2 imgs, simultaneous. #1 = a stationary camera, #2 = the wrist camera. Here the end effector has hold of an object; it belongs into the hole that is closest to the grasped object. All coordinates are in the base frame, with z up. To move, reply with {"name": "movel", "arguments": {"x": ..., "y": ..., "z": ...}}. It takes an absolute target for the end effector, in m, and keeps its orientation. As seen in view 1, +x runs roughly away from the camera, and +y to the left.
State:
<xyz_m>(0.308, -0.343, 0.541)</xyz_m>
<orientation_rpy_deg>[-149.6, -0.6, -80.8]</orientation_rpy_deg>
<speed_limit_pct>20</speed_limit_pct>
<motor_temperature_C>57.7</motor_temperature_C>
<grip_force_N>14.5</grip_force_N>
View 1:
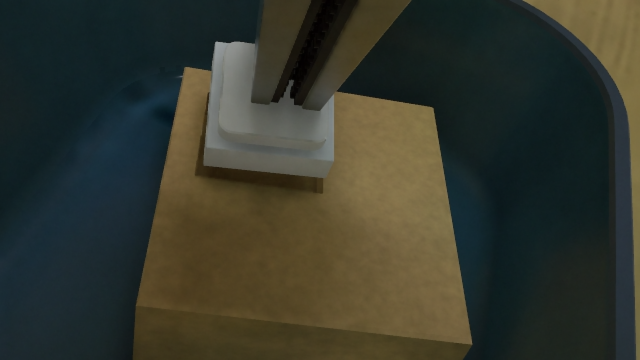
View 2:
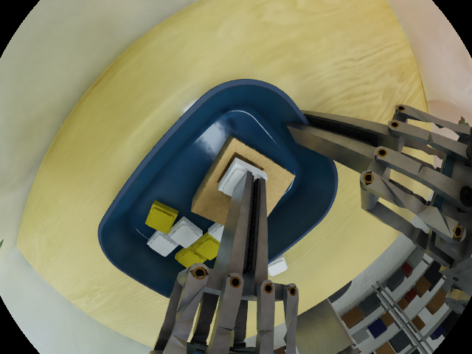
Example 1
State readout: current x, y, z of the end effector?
(0.308, -0.343, 0.541)
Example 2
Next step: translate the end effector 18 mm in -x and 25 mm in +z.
{"name": "movel", "arguments": {"x": 0.290, "y": -0.343, "z": 0.566}}
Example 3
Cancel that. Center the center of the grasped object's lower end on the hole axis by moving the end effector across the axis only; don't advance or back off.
{"name": "movel", "arguments": {"x": 0.308, "y": -0.343, "z": 0.541}}
